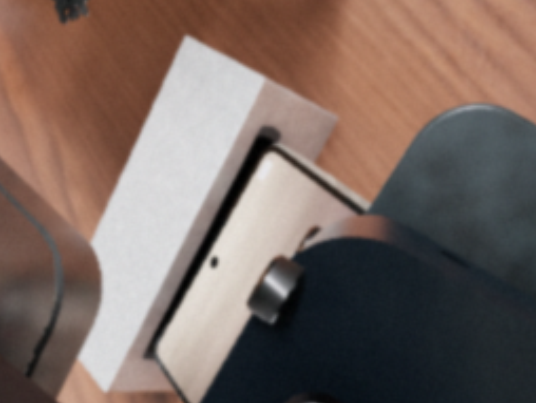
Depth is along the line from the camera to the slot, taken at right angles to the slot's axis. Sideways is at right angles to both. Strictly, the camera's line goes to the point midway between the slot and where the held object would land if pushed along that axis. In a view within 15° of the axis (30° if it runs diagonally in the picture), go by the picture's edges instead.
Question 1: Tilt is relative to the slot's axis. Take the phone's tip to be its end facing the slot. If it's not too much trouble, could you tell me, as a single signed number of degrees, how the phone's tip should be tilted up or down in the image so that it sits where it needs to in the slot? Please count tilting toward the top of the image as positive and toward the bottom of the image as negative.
-5°
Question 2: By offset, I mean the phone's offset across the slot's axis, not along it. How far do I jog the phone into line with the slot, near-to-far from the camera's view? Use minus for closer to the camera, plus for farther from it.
+5.0 mm
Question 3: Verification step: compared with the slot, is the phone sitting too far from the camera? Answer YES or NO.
NO
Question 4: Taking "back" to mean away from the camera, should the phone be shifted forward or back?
back
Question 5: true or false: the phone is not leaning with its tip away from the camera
false
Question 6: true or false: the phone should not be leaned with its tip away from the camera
true
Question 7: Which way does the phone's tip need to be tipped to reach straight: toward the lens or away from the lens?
Toward the lens, by 7°.
